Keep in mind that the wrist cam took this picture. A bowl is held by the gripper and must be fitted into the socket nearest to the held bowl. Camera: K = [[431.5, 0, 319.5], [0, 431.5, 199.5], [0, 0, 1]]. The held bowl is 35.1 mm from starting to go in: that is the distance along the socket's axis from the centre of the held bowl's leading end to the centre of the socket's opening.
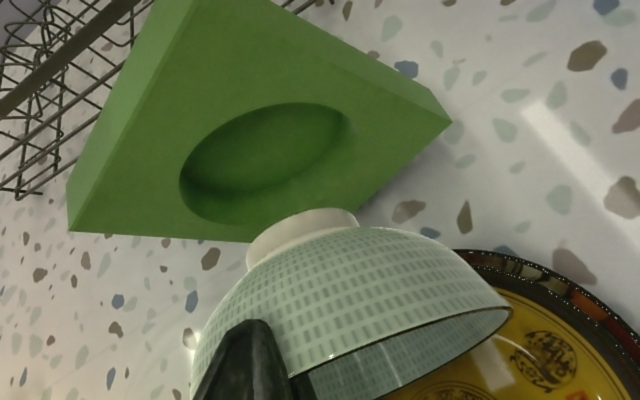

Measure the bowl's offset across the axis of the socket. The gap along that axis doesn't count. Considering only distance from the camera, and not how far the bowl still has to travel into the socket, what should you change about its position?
Move it closer to the camera

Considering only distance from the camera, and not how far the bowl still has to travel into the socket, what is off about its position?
It is too far from the camera

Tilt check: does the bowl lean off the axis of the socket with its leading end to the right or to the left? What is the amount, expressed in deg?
0 degrees

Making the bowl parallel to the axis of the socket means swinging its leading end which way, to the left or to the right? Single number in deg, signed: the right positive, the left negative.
0

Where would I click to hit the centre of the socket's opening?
(274, 172)

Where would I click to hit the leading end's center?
(302, 242)

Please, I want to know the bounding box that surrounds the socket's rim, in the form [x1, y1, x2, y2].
[179, 102, 359, 225]

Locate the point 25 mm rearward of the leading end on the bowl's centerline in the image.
(324, 297)

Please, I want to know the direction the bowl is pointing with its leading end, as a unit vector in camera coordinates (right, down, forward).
[-0.35, -0.78, 0.51]

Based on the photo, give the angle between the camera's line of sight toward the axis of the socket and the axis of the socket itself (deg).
54 degrees

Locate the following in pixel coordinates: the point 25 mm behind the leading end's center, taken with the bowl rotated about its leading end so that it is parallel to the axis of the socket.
(323, 298)

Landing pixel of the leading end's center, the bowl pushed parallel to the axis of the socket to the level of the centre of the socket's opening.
(276, 176)

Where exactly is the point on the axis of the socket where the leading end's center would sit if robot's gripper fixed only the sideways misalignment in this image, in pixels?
(299, 239)
